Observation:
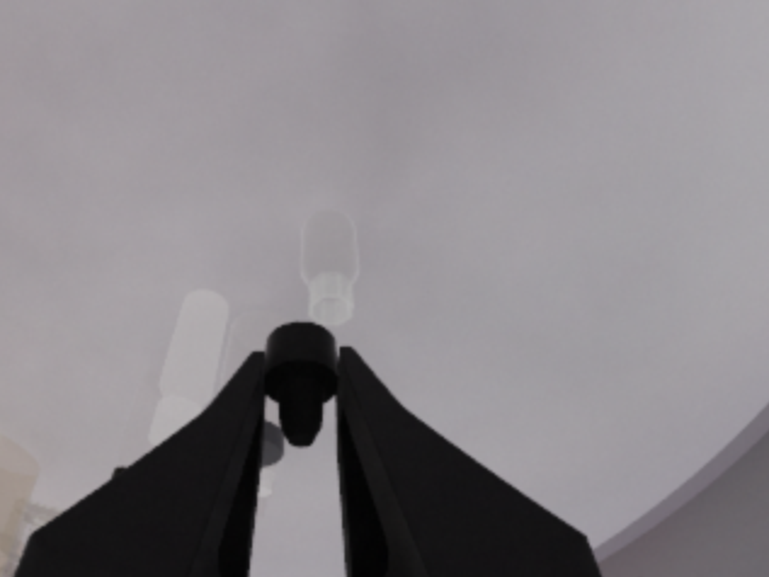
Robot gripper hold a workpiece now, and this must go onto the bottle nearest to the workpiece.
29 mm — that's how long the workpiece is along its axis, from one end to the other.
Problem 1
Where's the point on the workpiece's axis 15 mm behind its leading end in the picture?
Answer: [300, 391]

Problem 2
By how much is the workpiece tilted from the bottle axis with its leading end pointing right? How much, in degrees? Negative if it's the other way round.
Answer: -1

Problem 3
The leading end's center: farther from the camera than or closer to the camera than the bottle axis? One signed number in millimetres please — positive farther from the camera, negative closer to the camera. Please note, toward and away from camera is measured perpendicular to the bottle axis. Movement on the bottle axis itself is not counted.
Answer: -8

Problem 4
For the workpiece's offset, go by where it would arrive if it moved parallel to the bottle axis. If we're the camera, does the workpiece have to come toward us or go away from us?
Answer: away from us

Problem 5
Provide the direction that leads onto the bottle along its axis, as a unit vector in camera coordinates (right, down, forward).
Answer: [0.03, -0.52, 0.85]

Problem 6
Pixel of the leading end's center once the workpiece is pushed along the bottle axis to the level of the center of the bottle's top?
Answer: [303, 291]

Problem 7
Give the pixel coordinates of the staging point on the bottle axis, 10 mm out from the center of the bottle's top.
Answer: [331, 334]

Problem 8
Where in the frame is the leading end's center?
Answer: [300, 347]

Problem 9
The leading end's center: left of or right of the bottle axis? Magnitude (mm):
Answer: 8 mm left

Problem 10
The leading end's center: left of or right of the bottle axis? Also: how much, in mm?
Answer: 8 mm left

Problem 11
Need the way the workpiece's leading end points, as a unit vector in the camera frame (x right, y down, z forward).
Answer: [0.02, -0.48, 0.88]

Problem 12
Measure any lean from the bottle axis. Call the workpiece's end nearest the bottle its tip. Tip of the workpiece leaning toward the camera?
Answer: No

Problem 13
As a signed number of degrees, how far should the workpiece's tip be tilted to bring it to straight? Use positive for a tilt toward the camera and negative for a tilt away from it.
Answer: +3°

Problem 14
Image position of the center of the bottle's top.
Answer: [330, 310]
